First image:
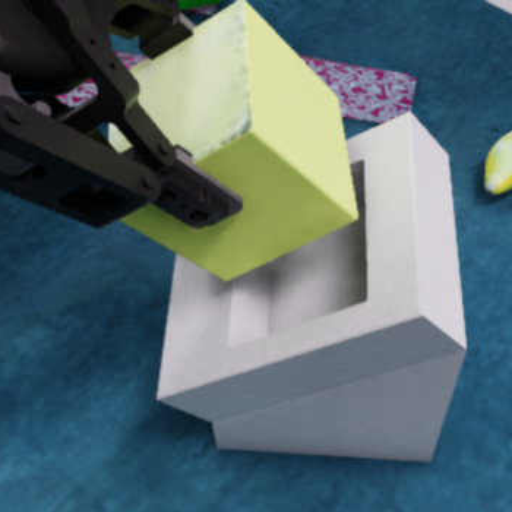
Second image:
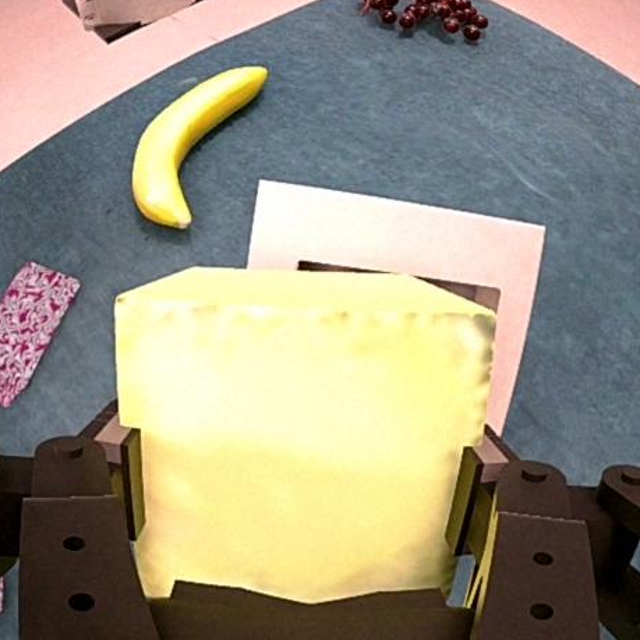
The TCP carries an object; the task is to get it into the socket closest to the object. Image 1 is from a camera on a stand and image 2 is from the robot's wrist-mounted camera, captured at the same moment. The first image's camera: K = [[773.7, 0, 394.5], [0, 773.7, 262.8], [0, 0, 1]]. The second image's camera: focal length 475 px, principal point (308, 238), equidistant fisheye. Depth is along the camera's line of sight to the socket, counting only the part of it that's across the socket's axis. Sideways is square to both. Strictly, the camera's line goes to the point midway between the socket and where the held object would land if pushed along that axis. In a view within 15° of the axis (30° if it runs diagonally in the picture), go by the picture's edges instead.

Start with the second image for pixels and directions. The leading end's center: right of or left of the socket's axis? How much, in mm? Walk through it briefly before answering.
Leading end at (296, 376), socket at (384, 376)
Gap along the axis ≈ 8.7 mm
Pushed straight in, it lands at (297, 368)
Its miss has a component of 85.6 px left
Scale that way ≈ 2.9 px/mm
Offset = 85.6 / 2.9 = 29.5 mm
=> Left, 29.5 mm
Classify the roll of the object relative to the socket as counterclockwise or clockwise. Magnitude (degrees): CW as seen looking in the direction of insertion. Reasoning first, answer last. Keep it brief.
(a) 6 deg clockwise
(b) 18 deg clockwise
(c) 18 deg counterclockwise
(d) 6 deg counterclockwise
Across its leading end, its midline runs from (190, 370) to (401, 378)
Matched to the socket, that would run from (190, 360) to (400, 388)
So it's rolled about 6° counterclockwise
=> d
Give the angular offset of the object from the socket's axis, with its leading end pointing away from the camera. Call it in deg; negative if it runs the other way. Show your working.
Leading end at (296, 376)
50 mm back along its center line: (297, 443)
If it were straight, that would be at (284, 447)
The difference has a component of 2.8 px closer to the camera
At about 3.81 px/mm, that's 2.8 / 3.81 = 0.7 mm
Its tail end leans asin(0.7 / 50) = 1° that way, so its leading end points farther from the camera
=> +1
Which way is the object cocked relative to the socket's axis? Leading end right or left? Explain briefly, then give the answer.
Leading end at (296, 376)
50 mm back along its center line: (297, 443)
If it were straight, that would be at (284, 447)
The difference has a component of 13.0 px right
At about 4.37 px/mm, that's 13.0 / 4.37 = 3.0 mm
Its tail end leans asin(3.0 / 50) = 3° that way, so its leading end points left
=> Left
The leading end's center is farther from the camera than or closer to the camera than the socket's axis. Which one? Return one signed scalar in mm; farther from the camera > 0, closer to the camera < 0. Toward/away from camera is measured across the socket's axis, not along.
-6.6
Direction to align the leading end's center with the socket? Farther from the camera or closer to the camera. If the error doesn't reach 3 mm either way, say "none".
Farther
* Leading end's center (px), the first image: (284, 188)
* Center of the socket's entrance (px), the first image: (296, 252)
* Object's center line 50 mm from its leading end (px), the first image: (209, 129)
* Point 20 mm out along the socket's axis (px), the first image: (267, 230)
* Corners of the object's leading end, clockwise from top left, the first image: (220, 162), (340, 96), (360, 220), (226, 283)
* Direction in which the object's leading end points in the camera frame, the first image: [0.49, 0.40, 0.77]
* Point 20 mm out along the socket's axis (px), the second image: (392, 397)
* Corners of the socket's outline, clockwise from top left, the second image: (296, 258), (501, 288), (457, 472), (268, 452)
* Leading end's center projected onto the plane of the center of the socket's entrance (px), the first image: (296, 198)
